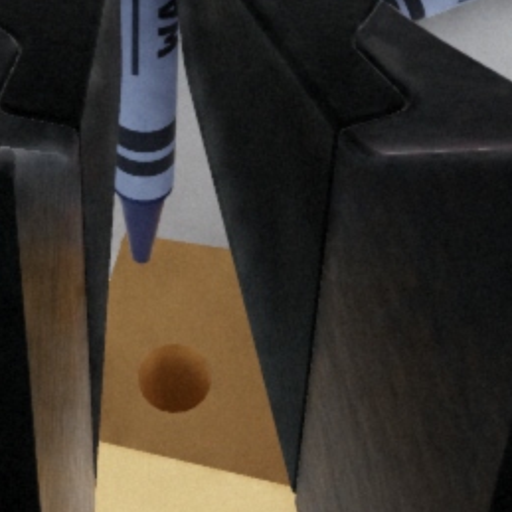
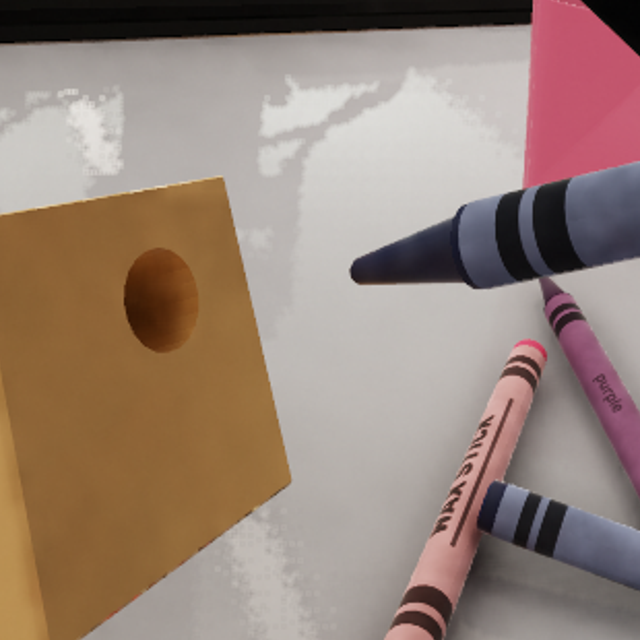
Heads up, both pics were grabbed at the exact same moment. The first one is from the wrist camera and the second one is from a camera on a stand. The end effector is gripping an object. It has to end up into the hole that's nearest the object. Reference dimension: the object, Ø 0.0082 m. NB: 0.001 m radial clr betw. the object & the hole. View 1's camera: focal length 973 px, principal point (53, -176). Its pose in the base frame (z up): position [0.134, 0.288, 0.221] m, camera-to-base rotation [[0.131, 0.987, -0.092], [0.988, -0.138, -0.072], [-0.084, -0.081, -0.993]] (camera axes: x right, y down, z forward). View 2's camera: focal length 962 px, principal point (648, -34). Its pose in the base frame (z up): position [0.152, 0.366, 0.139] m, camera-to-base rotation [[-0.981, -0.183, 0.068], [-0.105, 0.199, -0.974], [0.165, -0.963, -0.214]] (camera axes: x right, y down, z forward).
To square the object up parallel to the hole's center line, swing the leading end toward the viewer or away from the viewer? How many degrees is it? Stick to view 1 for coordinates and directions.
0 degrees
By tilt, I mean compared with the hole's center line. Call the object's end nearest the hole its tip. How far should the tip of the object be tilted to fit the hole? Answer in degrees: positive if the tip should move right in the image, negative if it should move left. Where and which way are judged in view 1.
+7°
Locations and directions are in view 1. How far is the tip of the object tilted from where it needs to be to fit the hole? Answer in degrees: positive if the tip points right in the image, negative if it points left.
-7°
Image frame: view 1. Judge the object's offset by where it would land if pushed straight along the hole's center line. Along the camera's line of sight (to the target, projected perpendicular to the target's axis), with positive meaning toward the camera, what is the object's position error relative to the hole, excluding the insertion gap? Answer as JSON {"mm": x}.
{"mm": -4.0}
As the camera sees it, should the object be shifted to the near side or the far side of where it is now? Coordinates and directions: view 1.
the near side
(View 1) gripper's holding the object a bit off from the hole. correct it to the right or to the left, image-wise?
to the right
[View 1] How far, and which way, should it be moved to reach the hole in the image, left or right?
1.9 mm right
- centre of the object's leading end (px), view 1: (141, 258)
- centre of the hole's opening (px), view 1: (174, 377)
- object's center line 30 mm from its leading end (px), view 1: (143, 79)
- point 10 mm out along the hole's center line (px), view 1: (166, 328)
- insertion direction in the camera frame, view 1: [0.16, 0.90, 0.41]
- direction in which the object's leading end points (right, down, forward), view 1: [0.03, 0.91, 0.40]
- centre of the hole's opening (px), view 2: (163, 299)
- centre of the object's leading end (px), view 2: (355, 272)
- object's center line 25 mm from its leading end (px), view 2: (581, 222)
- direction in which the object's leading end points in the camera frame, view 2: [-0.92, 0.28, 0.29]
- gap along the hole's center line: 19.0 mm
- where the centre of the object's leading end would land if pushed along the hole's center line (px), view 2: (191, 321)
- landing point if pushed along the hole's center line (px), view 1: (156, 353)
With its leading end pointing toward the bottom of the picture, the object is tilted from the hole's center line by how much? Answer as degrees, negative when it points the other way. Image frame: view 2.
-3
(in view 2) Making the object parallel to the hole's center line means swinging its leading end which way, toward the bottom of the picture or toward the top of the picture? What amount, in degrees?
down, 3 degrees
